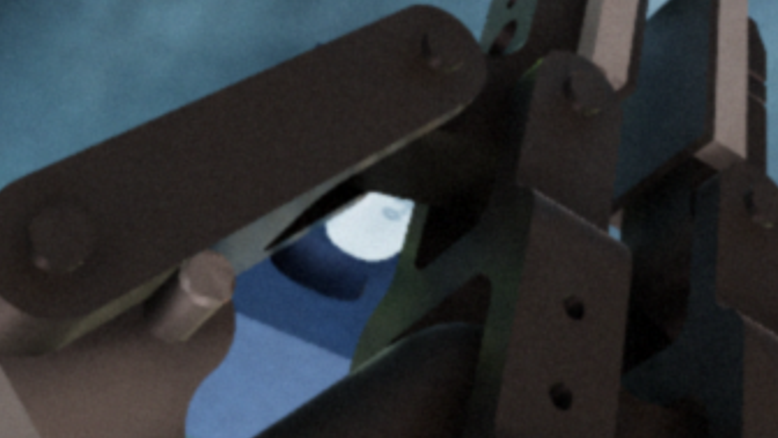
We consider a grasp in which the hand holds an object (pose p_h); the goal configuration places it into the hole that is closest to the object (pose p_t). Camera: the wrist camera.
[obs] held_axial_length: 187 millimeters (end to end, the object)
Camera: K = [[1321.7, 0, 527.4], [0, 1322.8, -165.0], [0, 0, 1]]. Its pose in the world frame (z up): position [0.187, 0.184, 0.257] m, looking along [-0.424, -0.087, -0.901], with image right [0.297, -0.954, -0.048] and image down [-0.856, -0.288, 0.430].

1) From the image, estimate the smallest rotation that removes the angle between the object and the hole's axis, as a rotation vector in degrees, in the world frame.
[2, 12, 12]
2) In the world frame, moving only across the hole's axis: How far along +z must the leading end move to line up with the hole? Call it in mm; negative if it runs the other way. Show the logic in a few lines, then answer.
Move right ≈ -2.1 mm, along [-0.14, -0.97, 0.18]
Move to the far side ≈ 6.9 mm, along [-0.03, -0.18, -0.98]
z: -2.1 × 0.18 + 6.9 × -0.98 = -7.1 mm
=> -7.1
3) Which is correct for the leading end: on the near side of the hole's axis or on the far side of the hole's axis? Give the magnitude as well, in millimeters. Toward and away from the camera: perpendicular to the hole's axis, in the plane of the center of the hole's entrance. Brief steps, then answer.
Leading end at (343, 245), hole at (319, 266)
Gap along the axis ≈ 13.8 mm
Pushed straight in, it lands at (315, 295)
Its miss has a component of 27.5 px to the near side
Scale that way ≈ 3.97 px/mm
Offset = 27.5 / 3.97 = 6.9 mm
=> 6.9 mm to the near side
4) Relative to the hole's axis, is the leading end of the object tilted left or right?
Left
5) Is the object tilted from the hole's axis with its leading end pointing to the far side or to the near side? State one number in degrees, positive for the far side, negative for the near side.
+10
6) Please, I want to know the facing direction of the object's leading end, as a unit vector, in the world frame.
[-0.92, 0.33, -0.20]
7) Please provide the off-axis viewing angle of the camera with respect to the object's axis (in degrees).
40
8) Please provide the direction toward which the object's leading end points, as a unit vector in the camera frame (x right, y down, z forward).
[-0.58, 0.61, 0.54]
